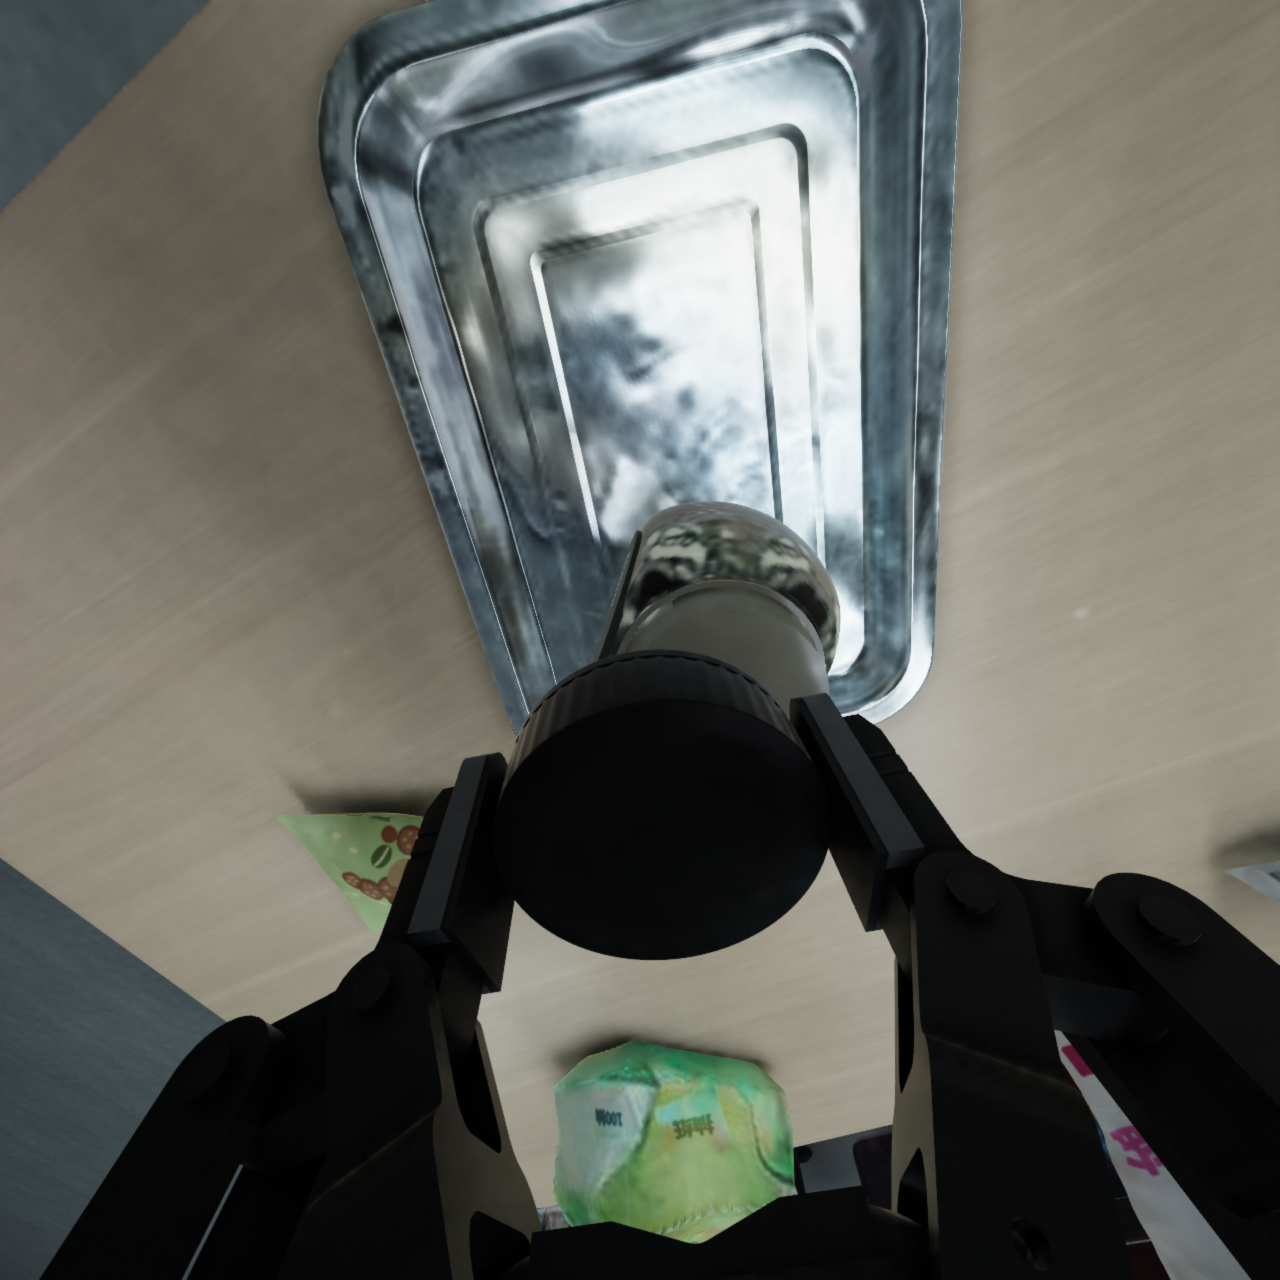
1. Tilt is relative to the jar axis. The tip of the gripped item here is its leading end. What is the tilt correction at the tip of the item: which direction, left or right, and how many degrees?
Right, 3.3°
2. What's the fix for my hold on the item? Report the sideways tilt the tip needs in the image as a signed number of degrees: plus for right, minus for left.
3.3°
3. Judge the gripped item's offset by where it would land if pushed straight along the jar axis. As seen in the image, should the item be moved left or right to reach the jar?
Right
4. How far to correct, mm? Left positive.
-19.3 mm
